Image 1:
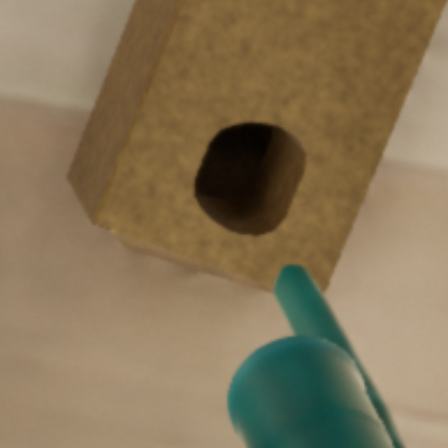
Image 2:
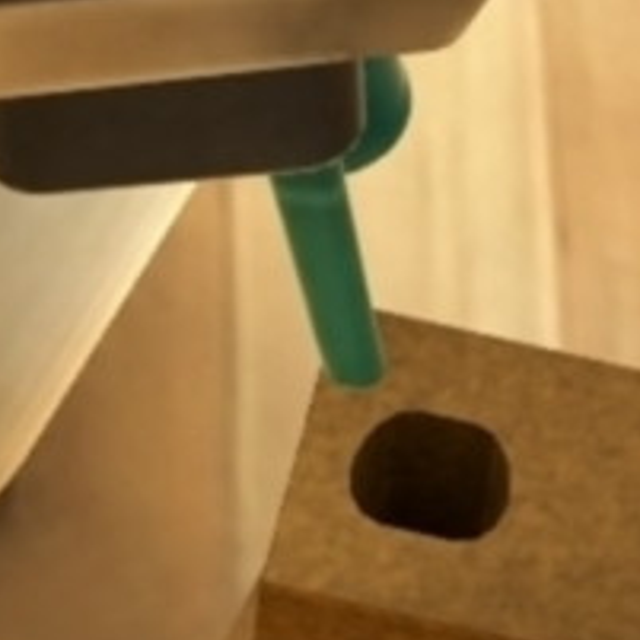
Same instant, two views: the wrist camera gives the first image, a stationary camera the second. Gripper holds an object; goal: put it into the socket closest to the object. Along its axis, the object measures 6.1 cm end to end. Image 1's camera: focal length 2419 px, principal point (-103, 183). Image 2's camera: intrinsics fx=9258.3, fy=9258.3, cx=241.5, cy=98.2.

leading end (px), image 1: (288, 277)
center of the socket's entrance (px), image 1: (248, 177)
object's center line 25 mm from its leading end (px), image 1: (361, 428)
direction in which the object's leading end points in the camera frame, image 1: [-0.06, -0.40, 0.92]
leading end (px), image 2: (357, 379)
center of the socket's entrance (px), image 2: (432, 474)
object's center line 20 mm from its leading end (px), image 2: (316, 203)
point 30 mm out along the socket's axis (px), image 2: (468, 200)
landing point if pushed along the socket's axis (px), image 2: (344, 493)
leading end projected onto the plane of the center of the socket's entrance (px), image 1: (257, 240)
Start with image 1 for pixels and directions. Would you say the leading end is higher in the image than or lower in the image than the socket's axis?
lower
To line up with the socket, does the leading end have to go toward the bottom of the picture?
no
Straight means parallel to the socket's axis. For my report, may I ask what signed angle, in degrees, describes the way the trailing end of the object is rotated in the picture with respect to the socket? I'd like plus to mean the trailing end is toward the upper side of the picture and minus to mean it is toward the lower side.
-10.7°
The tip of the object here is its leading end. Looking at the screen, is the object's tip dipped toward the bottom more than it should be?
No
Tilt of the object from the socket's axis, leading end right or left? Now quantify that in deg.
left, 0.7 deg
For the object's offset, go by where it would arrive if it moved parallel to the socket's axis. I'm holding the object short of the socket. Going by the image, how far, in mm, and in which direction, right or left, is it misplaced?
1 mm, right
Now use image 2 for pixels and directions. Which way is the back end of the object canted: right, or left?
It's canted left.
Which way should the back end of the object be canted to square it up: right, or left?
It should be canted right.
